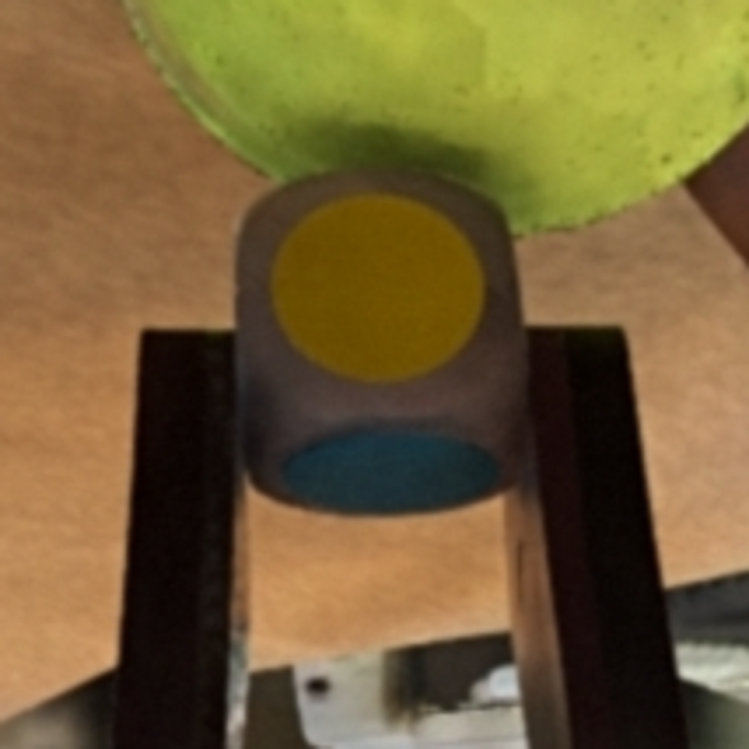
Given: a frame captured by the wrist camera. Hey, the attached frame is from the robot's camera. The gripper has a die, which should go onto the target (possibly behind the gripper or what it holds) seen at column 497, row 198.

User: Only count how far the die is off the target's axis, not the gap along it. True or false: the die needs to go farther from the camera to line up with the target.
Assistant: True
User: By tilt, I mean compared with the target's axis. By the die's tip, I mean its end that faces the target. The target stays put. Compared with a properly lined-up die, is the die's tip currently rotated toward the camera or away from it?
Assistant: The tip is rotated 3° away from the camera.
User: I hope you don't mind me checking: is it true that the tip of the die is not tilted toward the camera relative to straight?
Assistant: Yes
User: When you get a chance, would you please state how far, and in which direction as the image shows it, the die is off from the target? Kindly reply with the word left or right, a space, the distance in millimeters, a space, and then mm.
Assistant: left 9.8 mm
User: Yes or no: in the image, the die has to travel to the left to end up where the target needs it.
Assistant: No
